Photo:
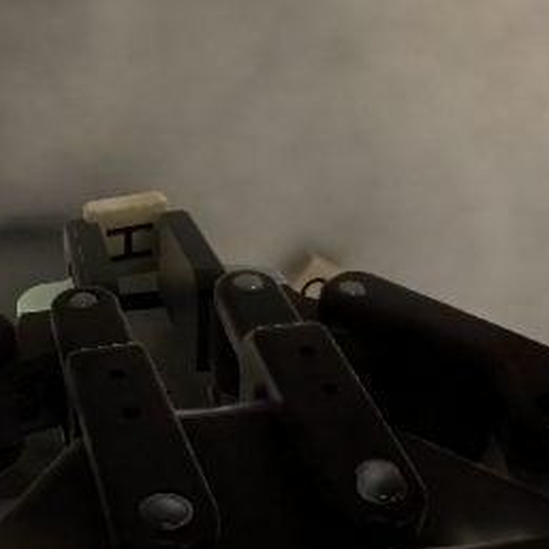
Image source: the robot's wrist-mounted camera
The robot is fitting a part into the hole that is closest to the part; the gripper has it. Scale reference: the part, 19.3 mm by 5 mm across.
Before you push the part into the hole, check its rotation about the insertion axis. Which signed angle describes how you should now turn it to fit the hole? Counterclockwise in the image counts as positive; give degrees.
-8.7°

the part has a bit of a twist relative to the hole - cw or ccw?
ccw

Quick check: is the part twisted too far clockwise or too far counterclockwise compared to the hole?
counterclockwise

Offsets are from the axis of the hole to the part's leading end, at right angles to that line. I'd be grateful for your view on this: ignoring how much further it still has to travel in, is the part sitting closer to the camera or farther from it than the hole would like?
closer

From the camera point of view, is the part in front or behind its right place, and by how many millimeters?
In front, 1.7 mm

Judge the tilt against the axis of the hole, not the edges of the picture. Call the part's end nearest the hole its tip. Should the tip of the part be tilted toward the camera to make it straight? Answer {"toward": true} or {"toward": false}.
{"toward": false}

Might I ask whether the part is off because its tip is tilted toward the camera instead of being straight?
Yes

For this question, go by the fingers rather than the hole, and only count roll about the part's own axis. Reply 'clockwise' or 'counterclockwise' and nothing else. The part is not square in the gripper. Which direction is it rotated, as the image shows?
counterclockwise
